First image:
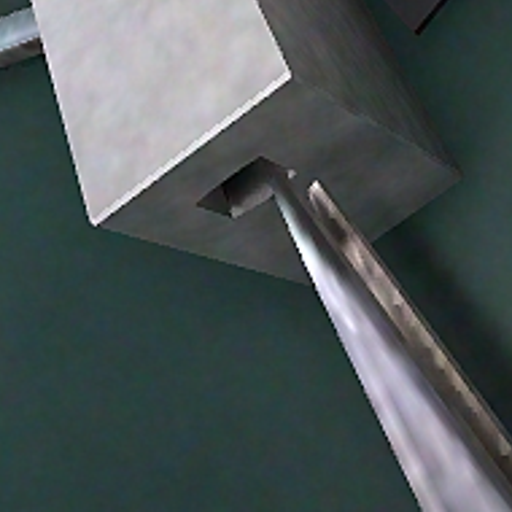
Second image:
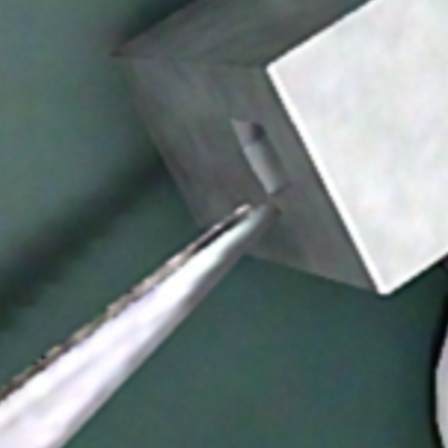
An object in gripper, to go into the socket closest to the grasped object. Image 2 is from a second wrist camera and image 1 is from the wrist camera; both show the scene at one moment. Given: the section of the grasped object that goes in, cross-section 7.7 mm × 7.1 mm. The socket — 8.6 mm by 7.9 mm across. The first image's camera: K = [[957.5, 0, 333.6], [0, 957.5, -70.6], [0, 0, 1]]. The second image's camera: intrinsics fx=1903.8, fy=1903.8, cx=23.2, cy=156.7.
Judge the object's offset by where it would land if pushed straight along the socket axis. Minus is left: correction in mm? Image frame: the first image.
-5 mm
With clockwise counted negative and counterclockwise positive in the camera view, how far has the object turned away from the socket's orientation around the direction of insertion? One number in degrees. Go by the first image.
+9.6°
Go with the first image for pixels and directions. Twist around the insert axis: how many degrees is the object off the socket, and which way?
9.6°, counterclockwise
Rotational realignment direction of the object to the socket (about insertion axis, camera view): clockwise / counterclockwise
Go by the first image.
clockwise
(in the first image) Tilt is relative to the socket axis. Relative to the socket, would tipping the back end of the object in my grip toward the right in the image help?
No
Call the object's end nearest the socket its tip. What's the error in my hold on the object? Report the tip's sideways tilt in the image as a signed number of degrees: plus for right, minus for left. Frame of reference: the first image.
-6.1°
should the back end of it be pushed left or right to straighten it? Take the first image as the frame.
left
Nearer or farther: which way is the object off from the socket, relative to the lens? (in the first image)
Nearer
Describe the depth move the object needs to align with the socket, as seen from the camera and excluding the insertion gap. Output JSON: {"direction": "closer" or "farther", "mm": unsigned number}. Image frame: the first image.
{"direction": "farther", "mm": 1}
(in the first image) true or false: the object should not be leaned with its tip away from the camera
true
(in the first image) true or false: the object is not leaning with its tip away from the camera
false
